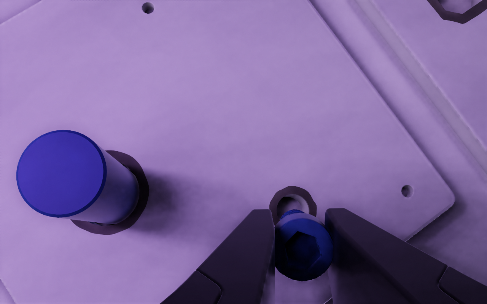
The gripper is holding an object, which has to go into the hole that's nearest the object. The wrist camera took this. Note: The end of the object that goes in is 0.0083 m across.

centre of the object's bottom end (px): (294, 224)
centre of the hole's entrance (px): (293, 210)
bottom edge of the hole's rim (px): (293, 227)
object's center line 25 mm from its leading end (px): (301, 244)
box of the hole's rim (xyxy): [276, 193, 309, 227]
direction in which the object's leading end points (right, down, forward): [0.05, -0.01, 1.00]
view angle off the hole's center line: 10°

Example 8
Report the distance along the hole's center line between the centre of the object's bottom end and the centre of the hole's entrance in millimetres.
Can't tell exactly when looking along the axis: about 0 to 10 mm. A look from the side would settle it.
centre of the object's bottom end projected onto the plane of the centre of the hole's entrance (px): (291, 225)

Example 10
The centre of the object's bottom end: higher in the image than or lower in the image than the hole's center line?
lower

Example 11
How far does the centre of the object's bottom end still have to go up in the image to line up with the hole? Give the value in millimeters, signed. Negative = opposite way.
3.9

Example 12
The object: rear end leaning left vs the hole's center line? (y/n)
yes

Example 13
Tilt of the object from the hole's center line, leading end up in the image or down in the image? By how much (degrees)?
up, 10°

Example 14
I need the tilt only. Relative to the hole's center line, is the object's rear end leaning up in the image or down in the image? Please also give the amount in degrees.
down, 10°
